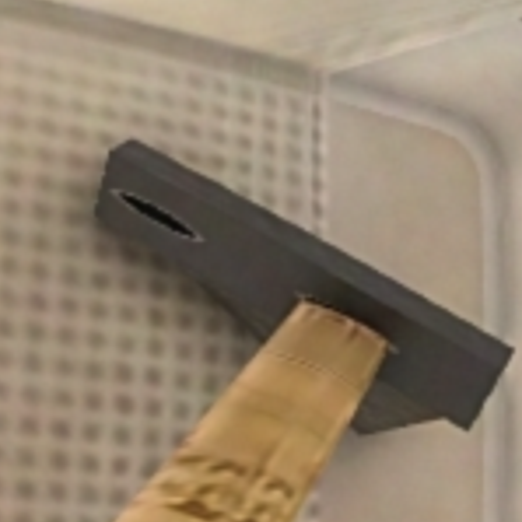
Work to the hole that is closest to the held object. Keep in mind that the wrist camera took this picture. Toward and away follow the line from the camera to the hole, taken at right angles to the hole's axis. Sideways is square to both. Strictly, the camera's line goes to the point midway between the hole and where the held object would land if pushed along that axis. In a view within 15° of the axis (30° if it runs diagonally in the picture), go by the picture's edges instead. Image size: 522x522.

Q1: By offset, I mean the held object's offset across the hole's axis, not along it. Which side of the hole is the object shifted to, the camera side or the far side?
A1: The camera side, 3.6 mm.
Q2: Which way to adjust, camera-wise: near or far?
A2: Far.
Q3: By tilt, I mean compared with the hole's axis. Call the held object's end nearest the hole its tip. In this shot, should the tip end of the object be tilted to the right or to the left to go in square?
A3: It should be tilted to the right.
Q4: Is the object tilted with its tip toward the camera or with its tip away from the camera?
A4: It's tilted 11° with its tip away from the camera.
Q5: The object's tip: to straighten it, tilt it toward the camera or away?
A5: Toward, by 11°.
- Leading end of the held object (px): (346, 321)
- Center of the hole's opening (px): (346, 321)
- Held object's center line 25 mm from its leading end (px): (329, 347)
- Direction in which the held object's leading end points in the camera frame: [0.39, -0.36, 0.85]
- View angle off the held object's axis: 23 deg
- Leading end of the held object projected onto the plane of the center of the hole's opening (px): (352, 315)
